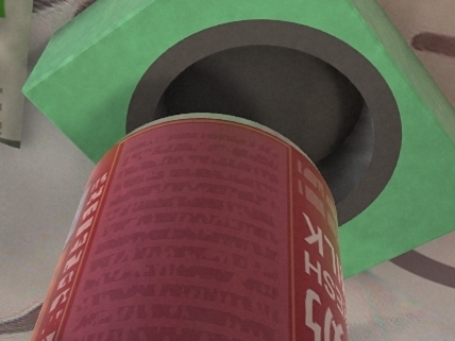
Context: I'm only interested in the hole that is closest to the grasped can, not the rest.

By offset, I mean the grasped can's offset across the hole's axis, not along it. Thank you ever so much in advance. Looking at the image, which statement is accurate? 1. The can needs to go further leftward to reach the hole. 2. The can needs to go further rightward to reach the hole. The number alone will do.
2
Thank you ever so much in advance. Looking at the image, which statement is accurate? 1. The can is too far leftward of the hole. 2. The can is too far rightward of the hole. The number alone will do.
1
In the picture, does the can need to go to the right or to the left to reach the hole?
It needs to go to the right.
